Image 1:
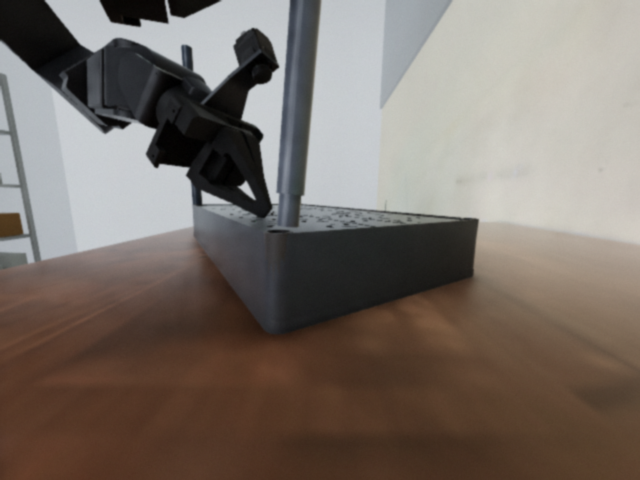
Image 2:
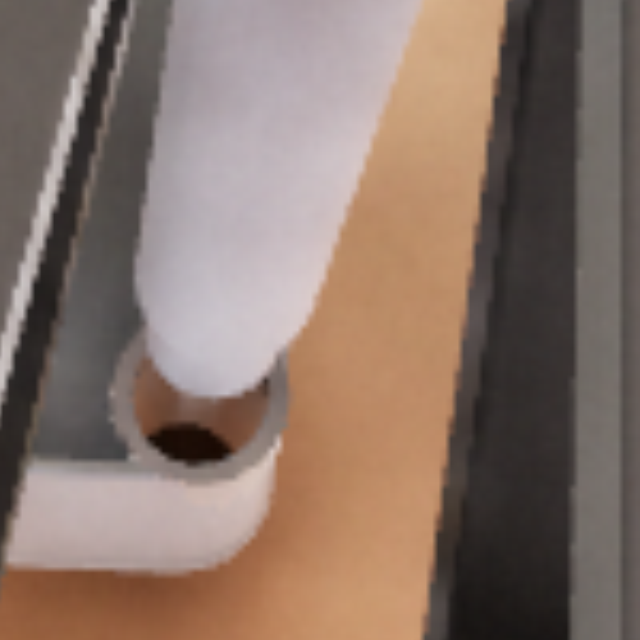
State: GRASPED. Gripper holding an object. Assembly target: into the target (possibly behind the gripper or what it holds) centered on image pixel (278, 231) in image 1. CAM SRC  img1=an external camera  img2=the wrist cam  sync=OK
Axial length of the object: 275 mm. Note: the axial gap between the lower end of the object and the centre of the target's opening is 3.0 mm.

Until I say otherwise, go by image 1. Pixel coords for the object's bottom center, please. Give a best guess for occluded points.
(287, 225)
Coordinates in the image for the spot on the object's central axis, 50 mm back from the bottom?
(295, 135)
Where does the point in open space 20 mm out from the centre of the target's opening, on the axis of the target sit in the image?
(278, 195)
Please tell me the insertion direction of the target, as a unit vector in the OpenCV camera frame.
[-0.02, 0.98, 0.18]
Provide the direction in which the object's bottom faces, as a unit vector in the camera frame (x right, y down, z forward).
[-0.10, 0.98, 0.15]
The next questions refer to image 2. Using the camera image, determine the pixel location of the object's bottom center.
(212, 331)
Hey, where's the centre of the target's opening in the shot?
(200, 394)
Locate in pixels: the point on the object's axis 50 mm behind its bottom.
(256, 156)
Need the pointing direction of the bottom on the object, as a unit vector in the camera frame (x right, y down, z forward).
[-0.10, 0.40, 0.91]
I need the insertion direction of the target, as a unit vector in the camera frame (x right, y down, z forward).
[-0.08, 0.32, 0.94]
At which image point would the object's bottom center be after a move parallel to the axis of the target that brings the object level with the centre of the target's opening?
(211, 337)
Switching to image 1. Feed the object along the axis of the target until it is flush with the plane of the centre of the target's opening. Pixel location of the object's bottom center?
(287, 231)
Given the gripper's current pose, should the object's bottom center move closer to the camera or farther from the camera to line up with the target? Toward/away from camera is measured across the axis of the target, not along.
Closer
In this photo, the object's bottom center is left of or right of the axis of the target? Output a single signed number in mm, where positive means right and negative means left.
5.3
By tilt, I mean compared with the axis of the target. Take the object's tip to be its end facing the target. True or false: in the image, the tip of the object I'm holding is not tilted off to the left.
False
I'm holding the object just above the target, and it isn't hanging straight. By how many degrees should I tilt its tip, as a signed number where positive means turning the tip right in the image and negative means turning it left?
4.9°
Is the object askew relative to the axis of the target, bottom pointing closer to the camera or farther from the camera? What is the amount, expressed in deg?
Closer, 0.7°
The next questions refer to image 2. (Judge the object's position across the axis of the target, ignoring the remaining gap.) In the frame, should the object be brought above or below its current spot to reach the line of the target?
Below
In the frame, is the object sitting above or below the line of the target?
Above
